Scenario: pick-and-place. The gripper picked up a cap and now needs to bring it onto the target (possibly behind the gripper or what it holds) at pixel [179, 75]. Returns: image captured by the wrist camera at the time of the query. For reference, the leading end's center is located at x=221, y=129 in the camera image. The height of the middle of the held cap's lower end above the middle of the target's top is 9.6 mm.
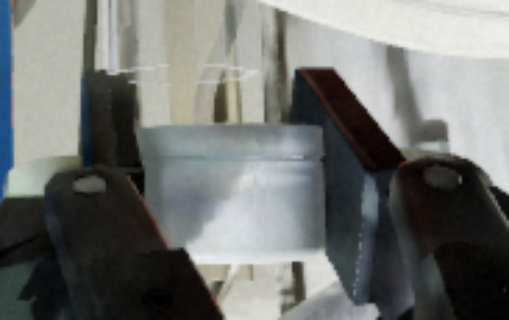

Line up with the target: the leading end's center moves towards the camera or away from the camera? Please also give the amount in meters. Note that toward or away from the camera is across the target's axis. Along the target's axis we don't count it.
Can't tell exactly from this view: probably between 0.0030 m away and 0.0190 m away. I'd look again from closer, or from another side.
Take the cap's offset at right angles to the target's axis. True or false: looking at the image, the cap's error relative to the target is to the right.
True
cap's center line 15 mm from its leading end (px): x=225, y=227
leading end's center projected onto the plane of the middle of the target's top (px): x=219, y=68
